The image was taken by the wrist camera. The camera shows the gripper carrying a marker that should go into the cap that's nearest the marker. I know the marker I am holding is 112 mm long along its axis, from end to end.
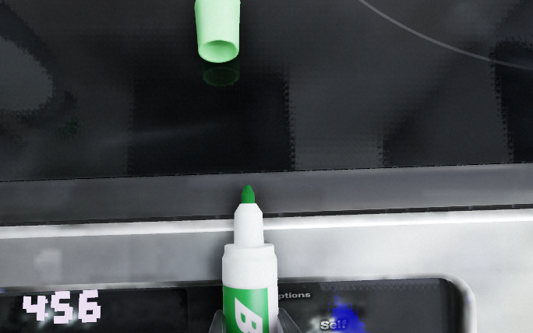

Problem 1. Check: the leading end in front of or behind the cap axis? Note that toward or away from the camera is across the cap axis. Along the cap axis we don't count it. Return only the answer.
Behind
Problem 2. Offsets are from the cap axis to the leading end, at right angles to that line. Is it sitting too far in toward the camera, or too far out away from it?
Too far out away from it
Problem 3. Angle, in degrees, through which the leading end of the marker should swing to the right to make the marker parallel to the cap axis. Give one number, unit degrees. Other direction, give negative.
-2
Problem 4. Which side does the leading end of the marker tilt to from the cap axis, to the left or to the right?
Right
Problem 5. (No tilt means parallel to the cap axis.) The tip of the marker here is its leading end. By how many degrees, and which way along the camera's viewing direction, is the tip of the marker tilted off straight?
13° toward the camera
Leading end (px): (247, 185)
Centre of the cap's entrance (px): (218, 51)
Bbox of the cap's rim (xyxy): [200, 40, 236, 61]
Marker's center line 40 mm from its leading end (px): (250, 315)
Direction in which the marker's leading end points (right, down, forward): [-0.02, -0.98, 0.20]
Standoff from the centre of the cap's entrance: 52.7 mm
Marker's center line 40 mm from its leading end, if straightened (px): (255, 321)
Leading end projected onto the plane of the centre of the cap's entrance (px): (239, 53)
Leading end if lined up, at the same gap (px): (223, 185)
